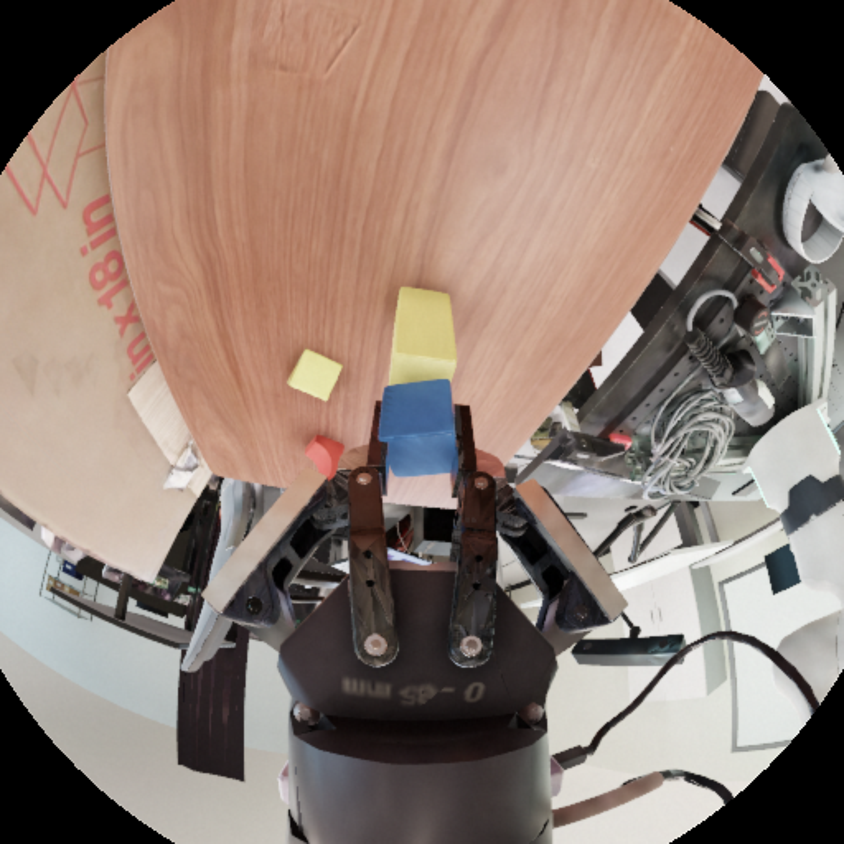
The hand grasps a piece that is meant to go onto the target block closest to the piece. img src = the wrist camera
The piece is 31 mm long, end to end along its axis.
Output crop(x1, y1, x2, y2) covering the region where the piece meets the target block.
crop(350, 320, 520, 490)
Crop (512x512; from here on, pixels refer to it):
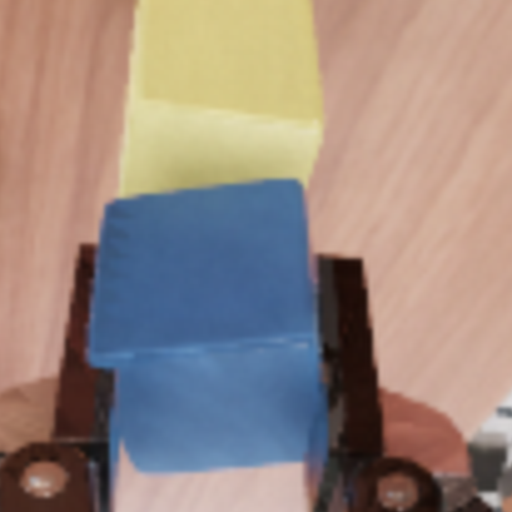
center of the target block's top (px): (215, 184)
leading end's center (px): (217, 253)
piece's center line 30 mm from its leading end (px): (216, 411)
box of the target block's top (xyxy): [113, 104, 329, 254]
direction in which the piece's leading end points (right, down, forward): [0.00, -0.76, 0.65]
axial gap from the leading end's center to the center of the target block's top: 8 mm
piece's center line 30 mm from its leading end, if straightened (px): (217, 418)
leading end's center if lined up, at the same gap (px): (215, 222)
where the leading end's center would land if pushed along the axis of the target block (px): (217, 216)
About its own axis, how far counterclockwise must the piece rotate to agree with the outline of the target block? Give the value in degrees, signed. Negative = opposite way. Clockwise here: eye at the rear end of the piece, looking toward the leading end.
-19
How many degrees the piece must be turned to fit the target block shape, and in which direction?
19° clockwise
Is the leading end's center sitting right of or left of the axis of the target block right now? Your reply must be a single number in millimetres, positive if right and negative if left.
0
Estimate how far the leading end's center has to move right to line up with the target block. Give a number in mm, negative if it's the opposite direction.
0
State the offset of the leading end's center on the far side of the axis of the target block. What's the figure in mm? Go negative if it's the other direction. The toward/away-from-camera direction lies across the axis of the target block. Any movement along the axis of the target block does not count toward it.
7
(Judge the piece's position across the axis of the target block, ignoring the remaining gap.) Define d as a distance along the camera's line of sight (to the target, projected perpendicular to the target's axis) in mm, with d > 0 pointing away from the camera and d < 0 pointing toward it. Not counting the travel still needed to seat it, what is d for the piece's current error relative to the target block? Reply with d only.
7
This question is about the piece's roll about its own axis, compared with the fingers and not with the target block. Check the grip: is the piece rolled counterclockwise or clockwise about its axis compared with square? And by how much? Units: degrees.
counterclockwise, 13 deg
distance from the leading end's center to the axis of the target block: 7 mm
